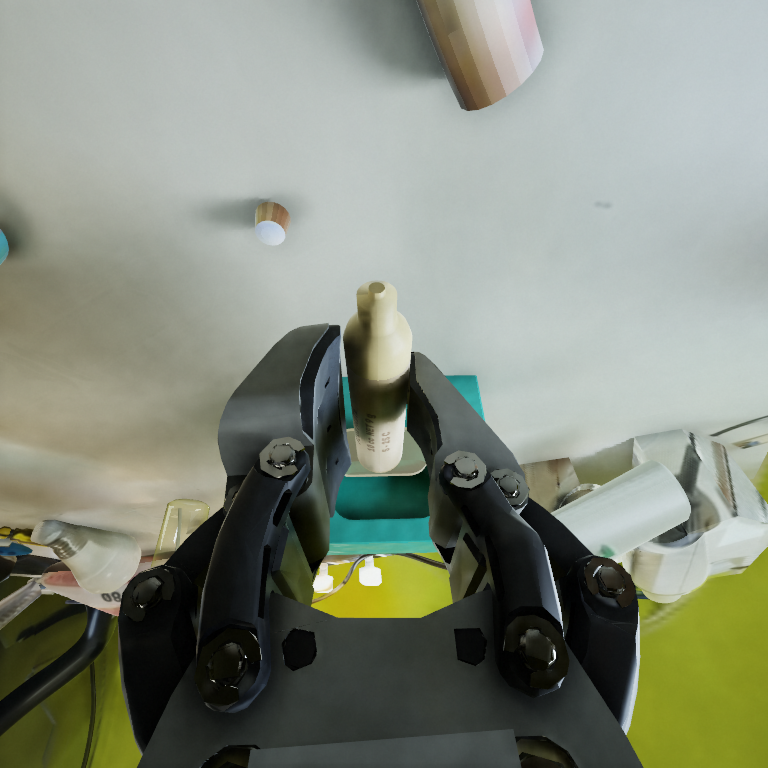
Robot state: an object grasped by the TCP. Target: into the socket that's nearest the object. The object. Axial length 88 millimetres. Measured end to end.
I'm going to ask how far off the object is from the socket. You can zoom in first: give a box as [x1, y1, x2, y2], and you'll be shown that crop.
[150, 200, 520, 570]
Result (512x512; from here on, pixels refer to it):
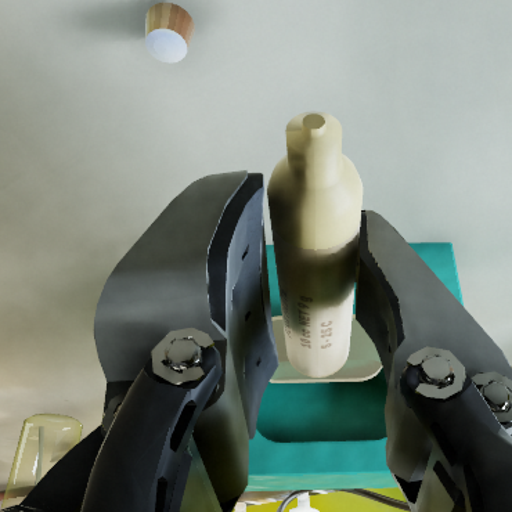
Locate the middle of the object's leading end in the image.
[317, 349]
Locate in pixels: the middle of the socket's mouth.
[326, 399]
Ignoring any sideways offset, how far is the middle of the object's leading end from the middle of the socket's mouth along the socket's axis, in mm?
1.0 mm
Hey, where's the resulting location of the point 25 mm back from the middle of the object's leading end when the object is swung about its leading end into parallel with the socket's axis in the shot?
[317, 308]
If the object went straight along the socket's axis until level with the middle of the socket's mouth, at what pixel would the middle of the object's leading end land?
[317, 350]
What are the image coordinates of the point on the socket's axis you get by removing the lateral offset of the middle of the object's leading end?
[326, 398]
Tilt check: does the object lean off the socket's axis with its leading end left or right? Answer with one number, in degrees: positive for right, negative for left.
0
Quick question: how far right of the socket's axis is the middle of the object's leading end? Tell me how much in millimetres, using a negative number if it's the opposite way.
-2.5
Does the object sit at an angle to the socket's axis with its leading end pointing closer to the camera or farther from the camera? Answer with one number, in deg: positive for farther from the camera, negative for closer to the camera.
0
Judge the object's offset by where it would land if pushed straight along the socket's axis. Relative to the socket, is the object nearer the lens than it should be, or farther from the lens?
Farther
